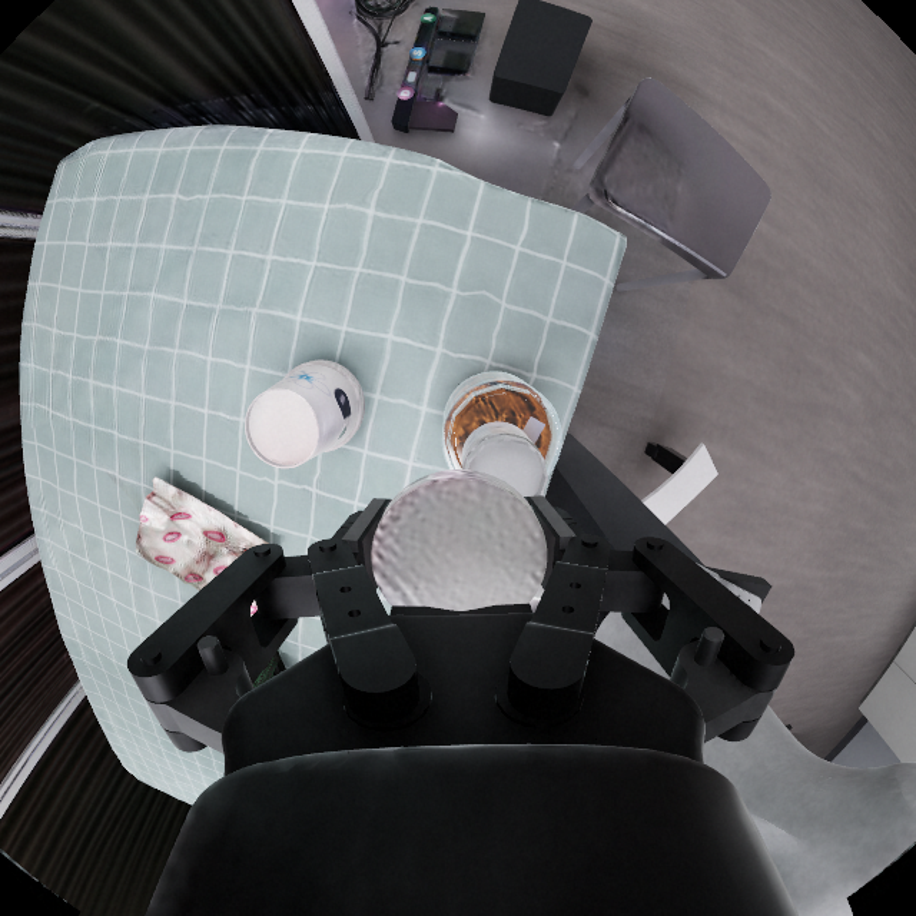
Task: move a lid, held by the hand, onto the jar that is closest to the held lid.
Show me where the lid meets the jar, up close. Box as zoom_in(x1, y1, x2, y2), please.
zoom_in(250, 310, 600, 660)
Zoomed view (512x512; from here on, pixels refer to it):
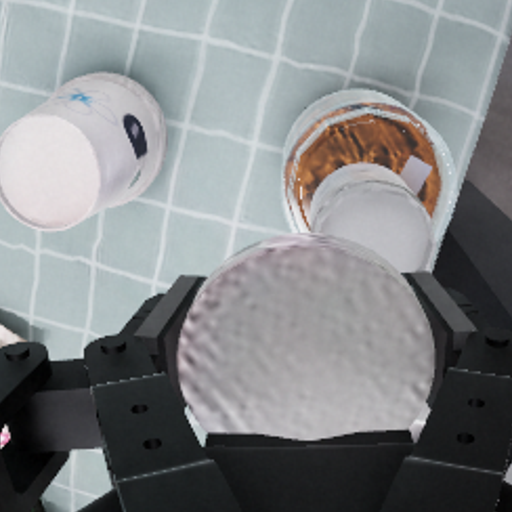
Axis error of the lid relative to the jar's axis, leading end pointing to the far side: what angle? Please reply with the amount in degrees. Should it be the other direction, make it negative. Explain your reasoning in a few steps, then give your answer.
If it were straight, the lid would be seen about 30° from end-on
It's seen about 25° from end-on
Its rear end leans 30 - 25 = 5° to the near side, so its leading end points to the far side
So: 5
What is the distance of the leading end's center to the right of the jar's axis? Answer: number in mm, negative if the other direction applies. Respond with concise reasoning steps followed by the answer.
Leading end at [305, 350], jar at [374, 248]
Gap along the axis ≈ 101.1 mm
Pushed straight on, it lands at [299, 214]
Its miss has a component of 66.3 px left
Scale that way ≈ 2.63 px/mm
Offset = 66.3 / 2.63 = 25.2 mm
So: -25.2
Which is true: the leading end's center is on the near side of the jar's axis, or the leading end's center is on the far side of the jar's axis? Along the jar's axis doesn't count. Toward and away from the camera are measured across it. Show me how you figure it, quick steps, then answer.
Leading end at [305, 350], jar at [374, 248]
Gap along the axis ≈ 101.1 mm
Pushed straight on, it lands at [299, 214]
Its miss has a component of 49.8 px to the near side
Scale that way ≈ 2.48 px/mm
Offset = 49.8 / 2.48 = 20.1 mm
So: Near side
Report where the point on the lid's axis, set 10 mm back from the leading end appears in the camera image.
[306, 370]
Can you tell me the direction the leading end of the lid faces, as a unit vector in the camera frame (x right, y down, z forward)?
[-0.01, -0.22, 0.97]
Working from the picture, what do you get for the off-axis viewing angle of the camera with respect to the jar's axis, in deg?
22
